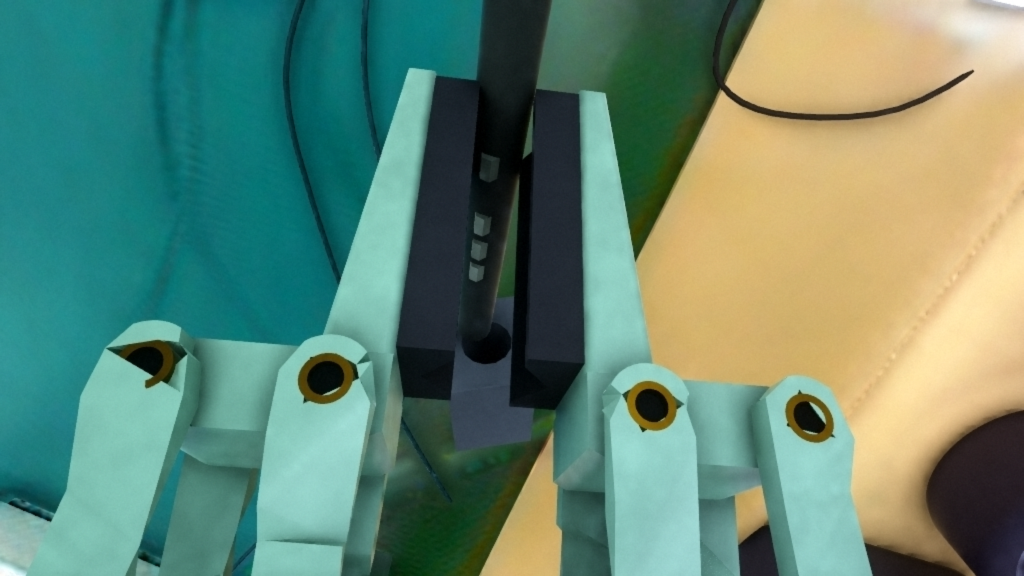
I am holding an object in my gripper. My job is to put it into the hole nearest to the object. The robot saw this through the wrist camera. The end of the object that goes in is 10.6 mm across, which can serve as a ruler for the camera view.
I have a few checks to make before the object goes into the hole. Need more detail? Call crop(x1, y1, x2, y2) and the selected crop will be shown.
crop(380, 220, 550, 390)
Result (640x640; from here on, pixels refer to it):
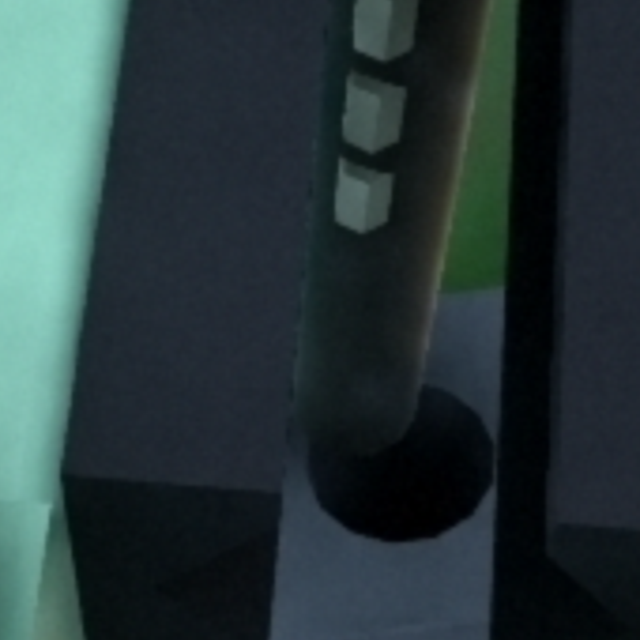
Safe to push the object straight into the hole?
Not yet. Tilt the object's back end 5.4° to the left and 6.4° away from the viewer, pivoting on its leading end. Shift the object 3.8 mm to the right and 4.8 mm toward the viewer. Then slide it straight in.
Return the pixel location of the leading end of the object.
(351, 407)
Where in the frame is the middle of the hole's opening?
(400, 459)
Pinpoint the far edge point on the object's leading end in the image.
(349, 351)
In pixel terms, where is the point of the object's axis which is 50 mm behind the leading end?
(401, 36)
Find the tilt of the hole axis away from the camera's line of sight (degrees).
32.4°
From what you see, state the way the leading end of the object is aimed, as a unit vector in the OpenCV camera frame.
[-0.12, 0.52, 0.84]
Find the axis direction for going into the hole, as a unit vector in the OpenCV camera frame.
[-0.02, 0.61, 0.79]
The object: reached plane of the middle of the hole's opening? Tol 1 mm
yes
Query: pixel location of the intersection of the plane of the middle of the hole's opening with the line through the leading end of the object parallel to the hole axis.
(351, 412)
